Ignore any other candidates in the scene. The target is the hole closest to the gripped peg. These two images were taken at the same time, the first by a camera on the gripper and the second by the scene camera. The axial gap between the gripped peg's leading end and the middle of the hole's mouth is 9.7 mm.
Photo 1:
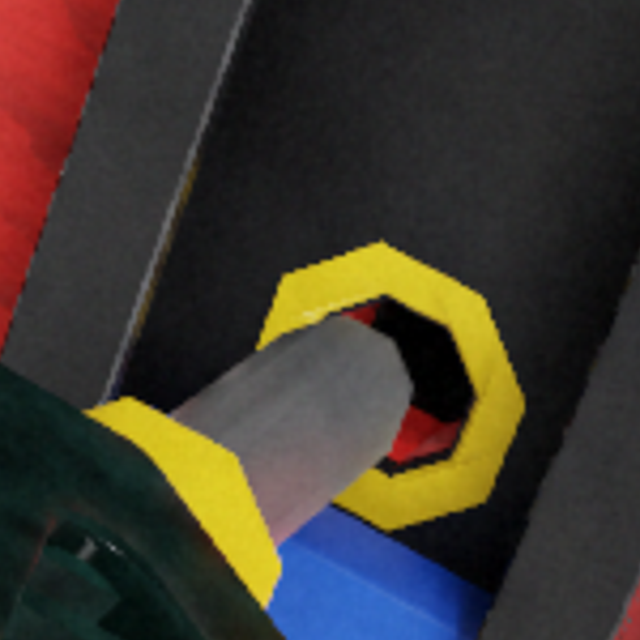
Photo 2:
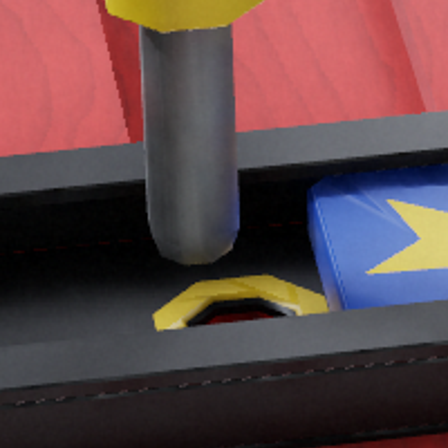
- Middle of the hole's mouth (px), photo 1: (384, 388)
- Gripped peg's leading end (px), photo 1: (355, 376)
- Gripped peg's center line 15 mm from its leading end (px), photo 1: (254, 456)
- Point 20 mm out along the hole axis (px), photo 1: (250, 487)
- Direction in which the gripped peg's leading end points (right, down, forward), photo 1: [0.39, -0.31, 0.86]
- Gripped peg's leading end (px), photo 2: (194, 247)
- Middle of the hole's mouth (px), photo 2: (243, 325)
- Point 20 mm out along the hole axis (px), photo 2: (237, 160)
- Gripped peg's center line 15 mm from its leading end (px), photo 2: (189, 121)
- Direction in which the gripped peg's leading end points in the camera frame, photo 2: [0.01, 0.86, 0.51]
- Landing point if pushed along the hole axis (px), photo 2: (198, 326)
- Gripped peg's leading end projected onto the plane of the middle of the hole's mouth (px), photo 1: (417, 332)

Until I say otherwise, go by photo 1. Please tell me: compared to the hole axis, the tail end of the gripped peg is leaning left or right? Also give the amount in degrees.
Right, 0.9°

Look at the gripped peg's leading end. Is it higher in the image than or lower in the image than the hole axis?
Higher

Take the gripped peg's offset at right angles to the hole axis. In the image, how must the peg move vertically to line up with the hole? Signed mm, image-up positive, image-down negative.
-4.1 mm

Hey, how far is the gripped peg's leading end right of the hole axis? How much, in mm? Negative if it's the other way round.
2.3
